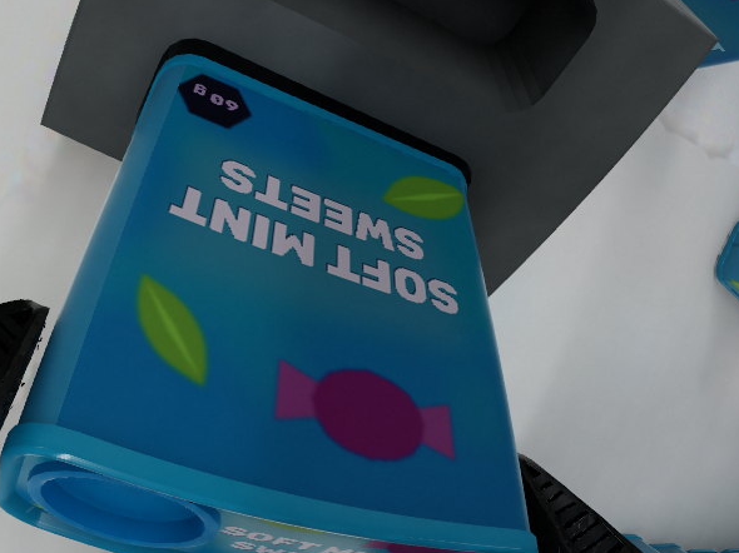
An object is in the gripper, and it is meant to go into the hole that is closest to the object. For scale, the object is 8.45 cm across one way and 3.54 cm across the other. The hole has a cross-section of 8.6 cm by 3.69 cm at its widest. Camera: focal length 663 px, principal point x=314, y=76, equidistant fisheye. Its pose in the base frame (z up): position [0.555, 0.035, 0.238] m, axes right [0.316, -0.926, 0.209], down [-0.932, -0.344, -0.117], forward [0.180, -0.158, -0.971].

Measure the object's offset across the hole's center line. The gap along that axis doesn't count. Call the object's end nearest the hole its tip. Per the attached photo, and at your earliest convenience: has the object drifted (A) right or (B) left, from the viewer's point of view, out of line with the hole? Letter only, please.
B

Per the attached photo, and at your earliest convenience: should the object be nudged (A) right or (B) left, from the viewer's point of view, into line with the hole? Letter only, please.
A

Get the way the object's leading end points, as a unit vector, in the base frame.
[0.64, 0.01, -0.77]

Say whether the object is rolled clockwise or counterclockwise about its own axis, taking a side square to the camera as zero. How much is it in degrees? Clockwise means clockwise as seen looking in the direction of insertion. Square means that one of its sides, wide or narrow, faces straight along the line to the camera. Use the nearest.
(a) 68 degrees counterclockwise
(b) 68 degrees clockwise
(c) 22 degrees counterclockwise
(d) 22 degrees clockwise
d

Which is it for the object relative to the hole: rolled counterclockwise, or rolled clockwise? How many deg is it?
Counterclockwise, 1 degree

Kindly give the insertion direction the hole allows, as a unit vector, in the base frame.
[0.64, 0.00, -0.77]

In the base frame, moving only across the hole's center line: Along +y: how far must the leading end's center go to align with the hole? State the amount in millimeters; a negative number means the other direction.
-0.1

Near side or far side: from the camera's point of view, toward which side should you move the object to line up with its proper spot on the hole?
Near side

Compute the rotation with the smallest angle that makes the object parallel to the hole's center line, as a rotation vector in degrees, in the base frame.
[0, -1, 0]
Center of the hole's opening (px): x=305, y=155
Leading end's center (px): x=301, y=165
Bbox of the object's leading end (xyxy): [126, 42, 478, 261]
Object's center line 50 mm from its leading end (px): x=289, y=319
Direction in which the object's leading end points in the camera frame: [0.03, -0.50, 0.86]
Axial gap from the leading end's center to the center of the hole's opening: 1.7 mm
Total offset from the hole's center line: 2.0 mm
